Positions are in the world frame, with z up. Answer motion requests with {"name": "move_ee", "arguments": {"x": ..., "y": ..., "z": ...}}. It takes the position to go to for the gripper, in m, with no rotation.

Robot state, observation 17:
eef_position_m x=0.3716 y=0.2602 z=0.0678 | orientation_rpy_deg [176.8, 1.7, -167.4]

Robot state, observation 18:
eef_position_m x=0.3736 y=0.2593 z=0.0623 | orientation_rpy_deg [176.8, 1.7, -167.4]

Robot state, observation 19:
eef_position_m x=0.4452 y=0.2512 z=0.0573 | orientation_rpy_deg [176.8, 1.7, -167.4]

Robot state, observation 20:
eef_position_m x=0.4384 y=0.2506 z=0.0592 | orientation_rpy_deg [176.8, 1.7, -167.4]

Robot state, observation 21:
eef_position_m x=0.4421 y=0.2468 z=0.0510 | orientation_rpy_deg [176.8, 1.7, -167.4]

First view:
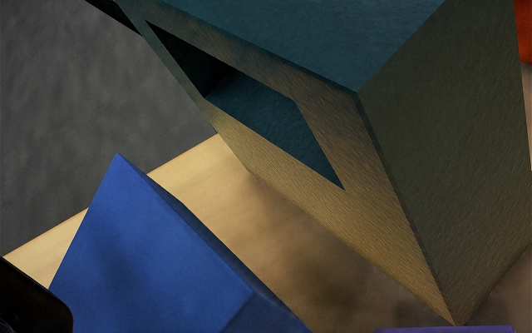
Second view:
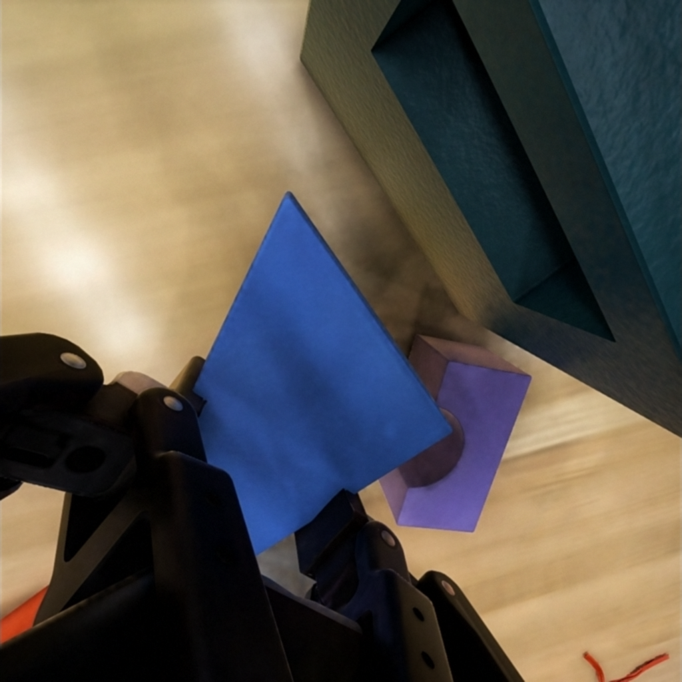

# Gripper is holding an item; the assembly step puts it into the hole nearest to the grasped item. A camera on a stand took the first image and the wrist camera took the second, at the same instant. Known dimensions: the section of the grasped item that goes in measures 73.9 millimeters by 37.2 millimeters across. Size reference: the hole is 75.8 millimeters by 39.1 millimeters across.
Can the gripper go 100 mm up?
{"name": "move_ee", "arguments": {"x": 0.4421, "y": 0.2468, "z": 0.1510}}
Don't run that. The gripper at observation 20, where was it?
x=0.4384 y=0.2506 z=0.0592
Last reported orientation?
[176.8, 1.7, -167.4]
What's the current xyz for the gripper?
x=0.4421 y=0.2468 z=0.0510
